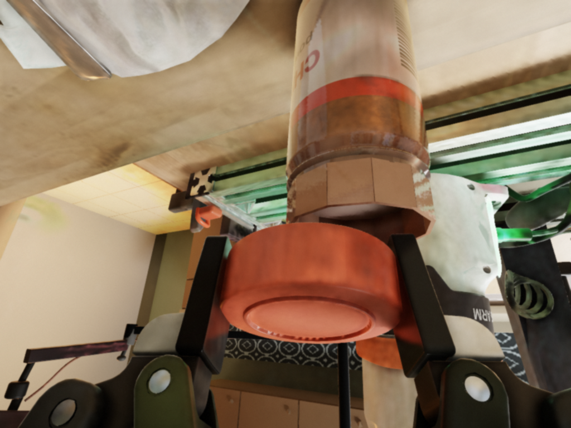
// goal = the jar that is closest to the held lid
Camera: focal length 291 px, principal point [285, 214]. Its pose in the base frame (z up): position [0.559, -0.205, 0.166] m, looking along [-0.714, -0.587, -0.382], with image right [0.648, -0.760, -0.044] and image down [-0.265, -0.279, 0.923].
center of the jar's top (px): [356, 231]
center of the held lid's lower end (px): [309, 270]
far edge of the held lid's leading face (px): [315, 301]
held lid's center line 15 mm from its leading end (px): [309, 313]
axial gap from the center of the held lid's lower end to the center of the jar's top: 14 mm
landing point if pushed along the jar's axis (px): [310, 231]
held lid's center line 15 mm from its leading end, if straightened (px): [309, 316]
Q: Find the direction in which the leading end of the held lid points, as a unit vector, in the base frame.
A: [-0.19, -0.18, -0.97]
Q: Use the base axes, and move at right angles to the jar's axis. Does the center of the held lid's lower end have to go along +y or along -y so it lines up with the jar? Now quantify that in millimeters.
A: -y, 11 mm
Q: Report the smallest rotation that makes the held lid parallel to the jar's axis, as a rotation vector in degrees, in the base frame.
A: [10, -11, 0]
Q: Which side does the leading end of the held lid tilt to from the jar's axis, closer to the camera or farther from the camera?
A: farther
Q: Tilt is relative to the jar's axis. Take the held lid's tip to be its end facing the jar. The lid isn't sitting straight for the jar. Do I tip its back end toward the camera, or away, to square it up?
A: Away
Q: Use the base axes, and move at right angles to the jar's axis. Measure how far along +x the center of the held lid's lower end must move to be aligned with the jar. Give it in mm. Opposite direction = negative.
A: +12
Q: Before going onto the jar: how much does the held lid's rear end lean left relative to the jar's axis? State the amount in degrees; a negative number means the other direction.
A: -1
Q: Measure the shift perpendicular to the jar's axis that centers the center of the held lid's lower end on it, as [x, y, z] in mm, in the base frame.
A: [12.4, -10.9, 0.0]
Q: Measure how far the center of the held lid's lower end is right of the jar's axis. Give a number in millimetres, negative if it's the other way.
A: -17
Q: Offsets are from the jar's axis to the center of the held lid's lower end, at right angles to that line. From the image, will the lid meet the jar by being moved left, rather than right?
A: No
